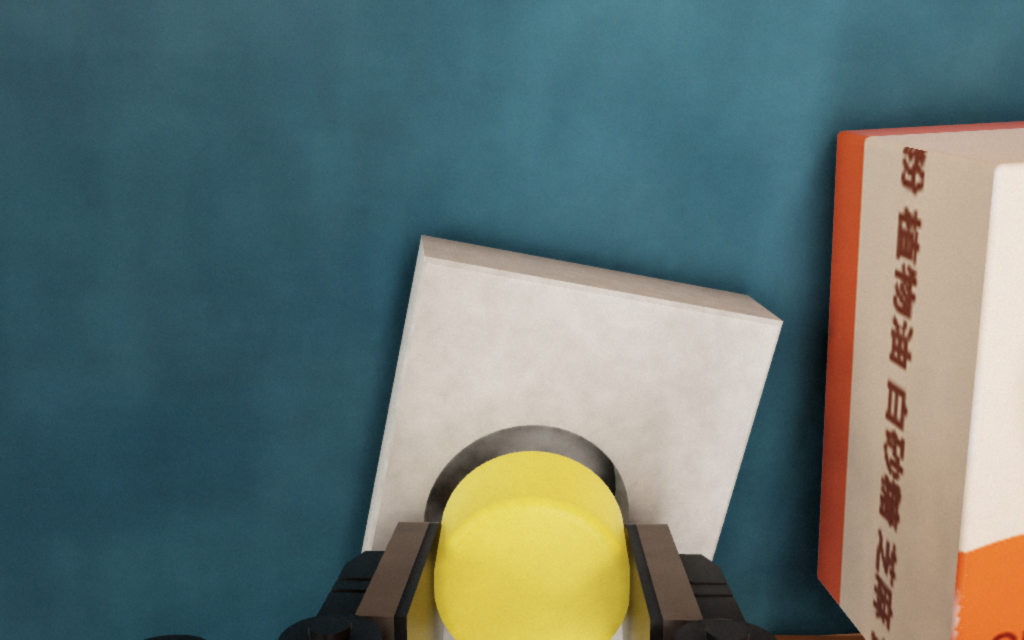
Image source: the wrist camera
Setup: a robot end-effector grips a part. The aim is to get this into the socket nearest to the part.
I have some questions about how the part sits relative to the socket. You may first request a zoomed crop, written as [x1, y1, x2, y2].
[380, 280, 740, 640]
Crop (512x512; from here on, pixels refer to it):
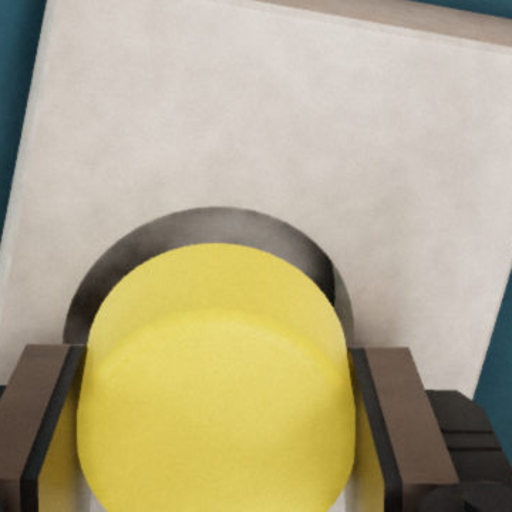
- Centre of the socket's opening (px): (210, 342)
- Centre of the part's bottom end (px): (216, 361)
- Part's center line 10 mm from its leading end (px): (216, 406)
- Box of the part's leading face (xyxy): [87, 242, 346, 474]
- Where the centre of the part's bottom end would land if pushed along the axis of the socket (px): (212, 347)
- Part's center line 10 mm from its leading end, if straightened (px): (228, 406)
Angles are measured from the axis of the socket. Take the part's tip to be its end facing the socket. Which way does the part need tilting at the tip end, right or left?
Left
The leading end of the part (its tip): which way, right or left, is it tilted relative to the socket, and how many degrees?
Right, 7.9°
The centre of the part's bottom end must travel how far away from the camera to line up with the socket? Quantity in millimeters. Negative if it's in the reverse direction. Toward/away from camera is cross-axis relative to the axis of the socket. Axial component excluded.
-0.7
